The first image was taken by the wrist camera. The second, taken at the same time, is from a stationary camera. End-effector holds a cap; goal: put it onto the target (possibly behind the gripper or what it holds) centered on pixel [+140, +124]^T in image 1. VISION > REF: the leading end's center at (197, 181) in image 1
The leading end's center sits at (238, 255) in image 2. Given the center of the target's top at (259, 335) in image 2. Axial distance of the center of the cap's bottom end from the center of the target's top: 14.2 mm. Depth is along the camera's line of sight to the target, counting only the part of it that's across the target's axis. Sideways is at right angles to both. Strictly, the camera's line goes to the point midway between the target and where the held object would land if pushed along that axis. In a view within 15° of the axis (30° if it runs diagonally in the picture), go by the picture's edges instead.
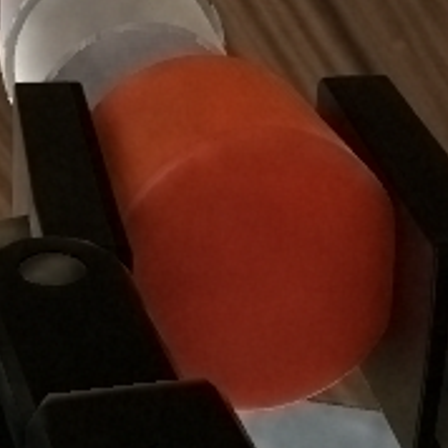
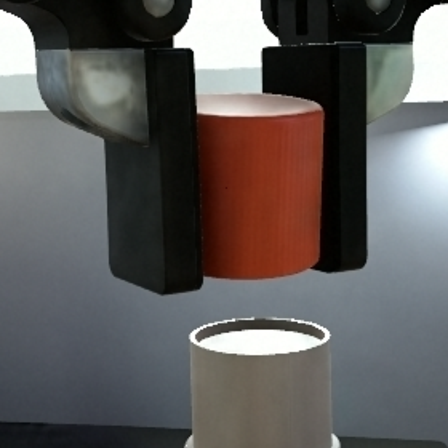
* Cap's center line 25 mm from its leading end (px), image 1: (256, 274)
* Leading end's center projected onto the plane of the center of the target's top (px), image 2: (240, 337)
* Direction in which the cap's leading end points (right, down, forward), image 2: [-0.01, 0.97, 0.25]

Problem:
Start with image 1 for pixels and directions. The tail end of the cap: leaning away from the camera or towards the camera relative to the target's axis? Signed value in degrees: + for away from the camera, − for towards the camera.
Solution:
-6

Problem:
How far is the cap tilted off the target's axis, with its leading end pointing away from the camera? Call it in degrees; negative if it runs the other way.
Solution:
6

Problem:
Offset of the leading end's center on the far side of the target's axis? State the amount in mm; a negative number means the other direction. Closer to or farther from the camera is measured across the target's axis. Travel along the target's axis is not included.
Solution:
1.7

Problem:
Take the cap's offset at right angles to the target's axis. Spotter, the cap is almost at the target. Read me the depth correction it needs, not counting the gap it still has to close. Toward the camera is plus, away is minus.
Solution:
+1.7 mm
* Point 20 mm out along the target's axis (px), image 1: (172, 205)
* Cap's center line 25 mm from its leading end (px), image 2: (241, 106)
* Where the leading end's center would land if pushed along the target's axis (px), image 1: (172, 126)
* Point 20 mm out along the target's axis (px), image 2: (256, 218)

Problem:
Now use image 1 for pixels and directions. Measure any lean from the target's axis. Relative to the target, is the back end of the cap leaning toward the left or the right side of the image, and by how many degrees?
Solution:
Toward the right side, 3 degrees

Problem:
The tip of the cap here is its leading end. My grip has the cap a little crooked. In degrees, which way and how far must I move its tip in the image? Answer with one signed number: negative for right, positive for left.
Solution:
-3°

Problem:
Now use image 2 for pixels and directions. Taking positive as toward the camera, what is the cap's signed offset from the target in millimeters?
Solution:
+1.5 mm

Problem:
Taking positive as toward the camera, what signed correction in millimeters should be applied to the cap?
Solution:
-1.5 mm
